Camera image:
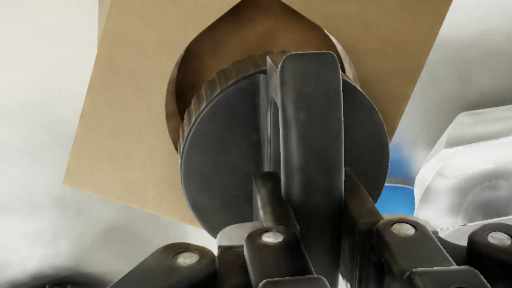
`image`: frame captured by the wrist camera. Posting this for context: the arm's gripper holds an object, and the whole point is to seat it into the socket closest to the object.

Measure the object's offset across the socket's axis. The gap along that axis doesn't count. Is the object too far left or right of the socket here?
right
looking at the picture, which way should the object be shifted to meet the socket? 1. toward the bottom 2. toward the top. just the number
2
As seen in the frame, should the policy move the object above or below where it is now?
Above
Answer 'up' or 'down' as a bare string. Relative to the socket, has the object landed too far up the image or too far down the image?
down
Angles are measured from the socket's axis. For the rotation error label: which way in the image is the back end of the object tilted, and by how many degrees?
Right, 7°
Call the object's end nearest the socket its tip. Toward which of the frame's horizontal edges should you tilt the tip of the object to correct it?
Toward the bottom edge
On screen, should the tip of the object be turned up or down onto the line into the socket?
down
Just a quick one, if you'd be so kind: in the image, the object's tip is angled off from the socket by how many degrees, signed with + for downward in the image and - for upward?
-5°
